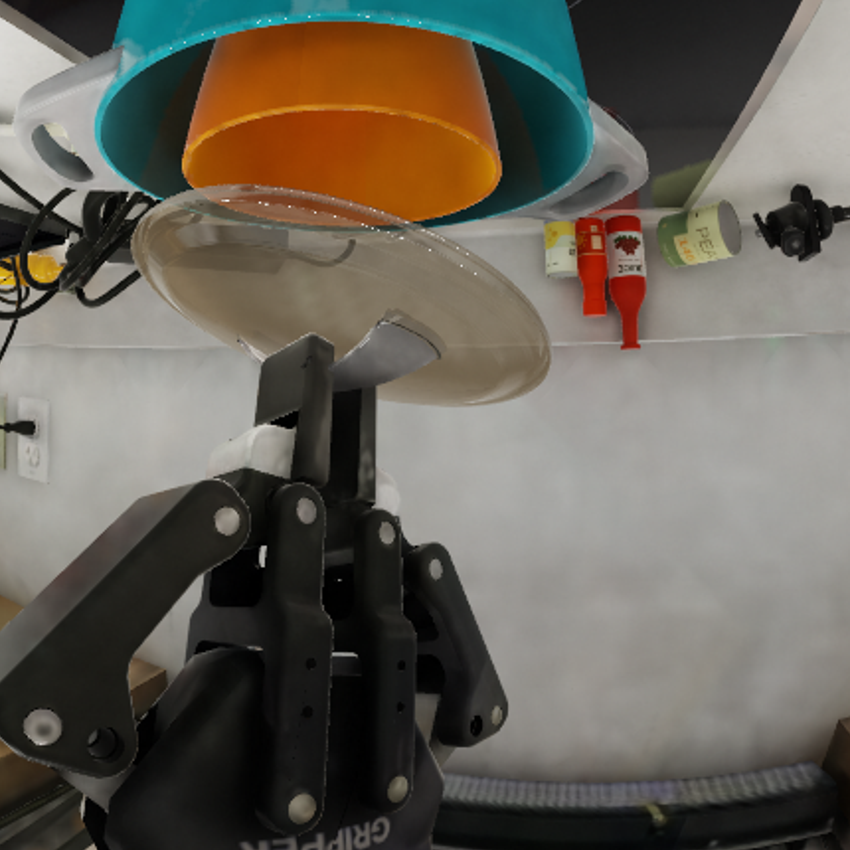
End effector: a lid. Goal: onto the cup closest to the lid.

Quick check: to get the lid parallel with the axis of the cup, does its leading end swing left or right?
Left

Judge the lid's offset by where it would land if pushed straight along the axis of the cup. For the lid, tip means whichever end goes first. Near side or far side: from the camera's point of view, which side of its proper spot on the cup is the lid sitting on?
Far side

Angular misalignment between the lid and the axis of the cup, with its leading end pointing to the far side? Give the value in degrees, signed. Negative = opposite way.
15.0

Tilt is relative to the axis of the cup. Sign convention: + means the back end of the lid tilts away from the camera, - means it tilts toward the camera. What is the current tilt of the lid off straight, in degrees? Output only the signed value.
-15.0

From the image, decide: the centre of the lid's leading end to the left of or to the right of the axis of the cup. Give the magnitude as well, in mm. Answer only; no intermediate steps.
Left, 0.4 mm

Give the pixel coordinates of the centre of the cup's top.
(341, 182)

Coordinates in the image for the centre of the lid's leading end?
(337, 314)

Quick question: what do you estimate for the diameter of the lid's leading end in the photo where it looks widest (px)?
422 px

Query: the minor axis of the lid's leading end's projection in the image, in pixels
171 px

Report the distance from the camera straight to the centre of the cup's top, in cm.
13.9 cm

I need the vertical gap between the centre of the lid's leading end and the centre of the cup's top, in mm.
30.4 mm

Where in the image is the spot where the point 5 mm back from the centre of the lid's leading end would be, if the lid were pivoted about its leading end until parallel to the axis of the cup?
(336, 333)

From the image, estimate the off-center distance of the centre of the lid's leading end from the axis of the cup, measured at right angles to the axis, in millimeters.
18.0 mm
